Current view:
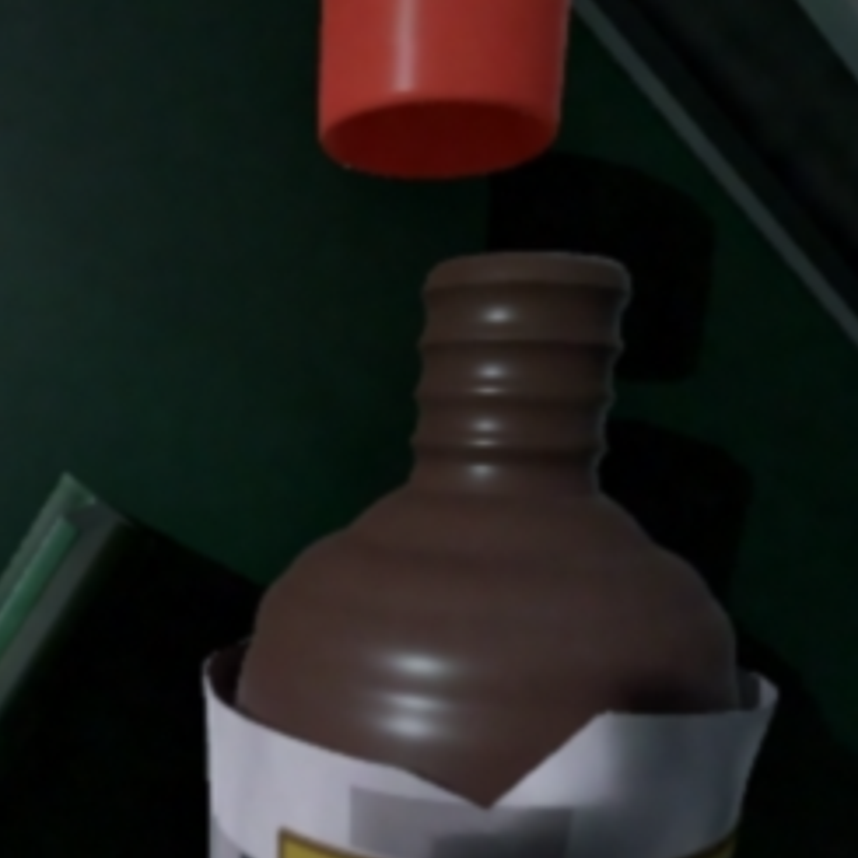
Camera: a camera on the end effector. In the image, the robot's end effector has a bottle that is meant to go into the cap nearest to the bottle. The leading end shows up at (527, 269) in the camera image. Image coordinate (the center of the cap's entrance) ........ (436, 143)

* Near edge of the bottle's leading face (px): (534, 250)
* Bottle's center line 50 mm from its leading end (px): (478, 686)
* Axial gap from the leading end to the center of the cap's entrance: 13.4 mm
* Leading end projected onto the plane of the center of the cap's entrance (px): (540, 127)
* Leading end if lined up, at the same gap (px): (428, 277)

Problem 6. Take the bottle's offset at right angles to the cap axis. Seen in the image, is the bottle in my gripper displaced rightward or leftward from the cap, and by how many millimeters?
Rightward, 11.6 mm

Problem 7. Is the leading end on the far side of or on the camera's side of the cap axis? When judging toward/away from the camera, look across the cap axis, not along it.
Camera's side

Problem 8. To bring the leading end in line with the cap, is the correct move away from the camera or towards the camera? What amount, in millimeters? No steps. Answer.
Away, 3.8 mm

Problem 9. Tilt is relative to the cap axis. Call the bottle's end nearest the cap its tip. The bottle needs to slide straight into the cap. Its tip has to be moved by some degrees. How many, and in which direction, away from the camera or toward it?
2 degrees, away from the camera.

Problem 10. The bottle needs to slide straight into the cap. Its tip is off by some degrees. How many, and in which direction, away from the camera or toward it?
2 degrees, toward the camera.
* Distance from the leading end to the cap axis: 12.3 mm
